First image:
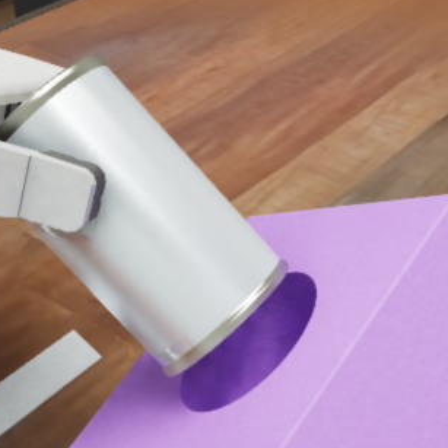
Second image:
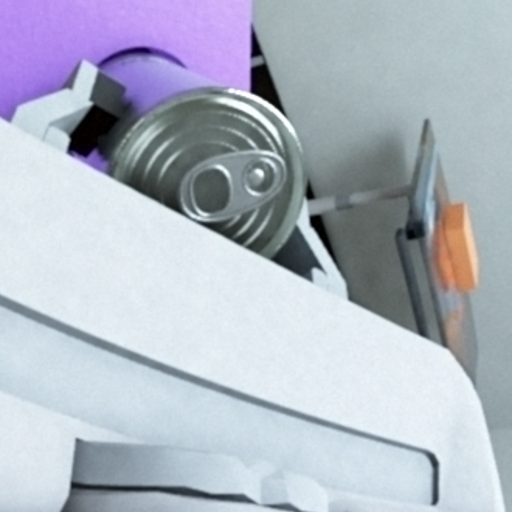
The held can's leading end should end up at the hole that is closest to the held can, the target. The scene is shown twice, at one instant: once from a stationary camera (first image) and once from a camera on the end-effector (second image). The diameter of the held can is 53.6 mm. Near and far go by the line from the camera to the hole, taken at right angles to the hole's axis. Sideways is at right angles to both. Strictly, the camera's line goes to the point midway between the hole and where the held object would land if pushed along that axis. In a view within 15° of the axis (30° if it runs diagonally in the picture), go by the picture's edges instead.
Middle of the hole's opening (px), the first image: [246, 339]
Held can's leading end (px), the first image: [229, 320]
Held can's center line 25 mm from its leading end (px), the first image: [176, 264]
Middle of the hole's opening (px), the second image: [136, 118]
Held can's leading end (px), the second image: [139, 122]
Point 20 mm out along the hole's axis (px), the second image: [160, 134]
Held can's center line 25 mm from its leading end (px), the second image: [154, 137]
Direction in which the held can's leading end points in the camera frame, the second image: [-0.26, -0.25, 0.93]
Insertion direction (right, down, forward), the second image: [-0.50, -0.34, 0.80]
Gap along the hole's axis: 7.9 mm
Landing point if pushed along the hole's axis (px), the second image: [131, 116]
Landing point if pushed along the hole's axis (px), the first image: [244, 336]

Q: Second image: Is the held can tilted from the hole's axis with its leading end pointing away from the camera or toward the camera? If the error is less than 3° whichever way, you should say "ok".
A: Away

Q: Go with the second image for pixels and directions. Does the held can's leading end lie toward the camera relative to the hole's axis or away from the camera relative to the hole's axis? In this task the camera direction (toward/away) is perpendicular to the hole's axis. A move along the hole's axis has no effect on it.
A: Toward

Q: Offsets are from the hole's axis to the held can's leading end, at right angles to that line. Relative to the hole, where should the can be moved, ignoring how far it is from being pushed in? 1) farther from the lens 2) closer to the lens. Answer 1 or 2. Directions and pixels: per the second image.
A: 1

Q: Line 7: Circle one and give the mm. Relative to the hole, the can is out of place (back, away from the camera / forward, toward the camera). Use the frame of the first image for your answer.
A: Back, away from the camera, 2.6 mm

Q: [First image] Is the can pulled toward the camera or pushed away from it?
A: pushed
